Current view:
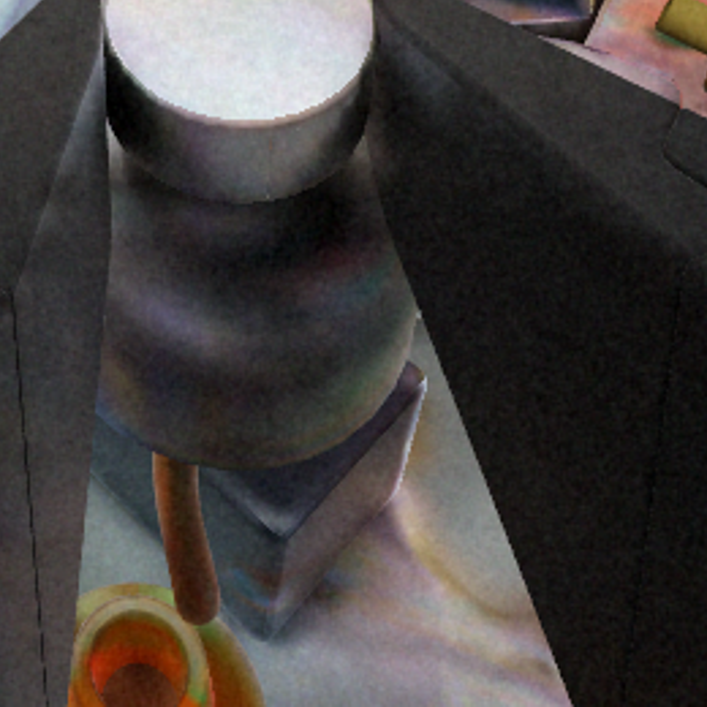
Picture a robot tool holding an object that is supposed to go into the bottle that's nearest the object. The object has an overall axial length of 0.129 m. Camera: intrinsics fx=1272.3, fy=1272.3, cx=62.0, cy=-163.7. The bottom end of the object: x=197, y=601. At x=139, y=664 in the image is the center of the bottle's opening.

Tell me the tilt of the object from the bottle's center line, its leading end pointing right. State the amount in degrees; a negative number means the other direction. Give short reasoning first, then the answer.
Leading end at x=197, y=601
50 mm back along its center line: x=202, y=446
If it were straight, that would be at x=205, y=414
The difference has a component of 3.1 px left
At about 8.25 px/mm, that's 3.1 / 8.25 = 0.4 mm
Its top leans asin(0.4 / 50) = 0° that way
Final answer: 0

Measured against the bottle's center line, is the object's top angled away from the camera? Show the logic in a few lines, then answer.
If it were straight, the object would be seen about 23° from end-on
It's seen about 19° from end-on
Its top leans 23 - 19 = 4° towards the camera, so its leading end points away from the camera
Final answer: No

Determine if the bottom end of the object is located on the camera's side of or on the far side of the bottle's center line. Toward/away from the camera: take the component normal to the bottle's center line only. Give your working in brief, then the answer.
Leading end at x=197, y=601, bottle at x=139, y=664
Gap along the axis ≈ 13.3 mm
Pushed straight in, it lands at x=195, y=641
Its miss has a component of 27.1 px away from the camera
Scale that way ≈ 7.27 px/mm
Offset = 27.1 / 7.27 = 3.7 mm
Final answer: Far side

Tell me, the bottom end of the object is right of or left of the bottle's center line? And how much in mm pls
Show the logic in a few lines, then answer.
Leading end at x=197, y=601, bottle at x=139, y=664
Gap along the axis ≈ 13.3 mm
Pushed straight in, it lands at x=195, y=641
Its miss has a component of 55.9 px right
Scale that way ≈ 6.64 px/mm
Offset = 55.9 / 6.64 = 8.4 mm
Final answer: Right, 8.4 mm
